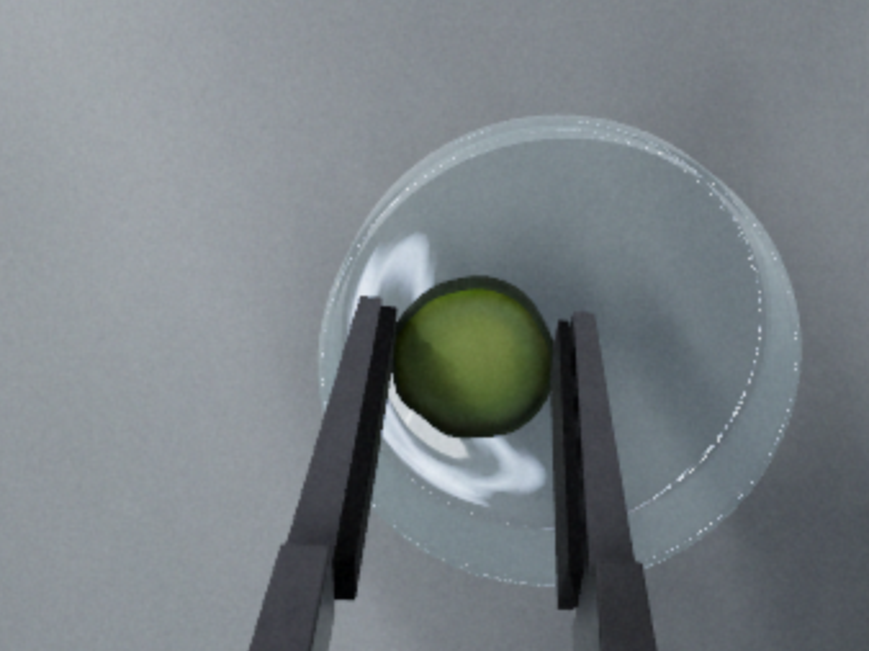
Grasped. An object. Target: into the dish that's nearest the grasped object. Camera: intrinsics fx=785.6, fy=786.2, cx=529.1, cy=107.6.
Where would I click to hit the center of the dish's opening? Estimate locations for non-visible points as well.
(564, 368)
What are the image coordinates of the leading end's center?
(473, 354)
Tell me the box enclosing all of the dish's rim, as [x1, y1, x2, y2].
[327, 138, 793, 579]
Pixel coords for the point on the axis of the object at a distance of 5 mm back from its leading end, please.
(472, 367)
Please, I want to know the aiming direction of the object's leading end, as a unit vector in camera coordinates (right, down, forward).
[-0.06, -0.16, 0.99]
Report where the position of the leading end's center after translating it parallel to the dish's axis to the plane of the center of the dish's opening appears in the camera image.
(473, 346)
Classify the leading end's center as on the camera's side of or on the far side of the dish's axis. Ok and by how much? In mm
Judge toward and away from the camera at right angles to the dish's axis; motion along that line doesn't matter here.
7.1 mm to the camera's side
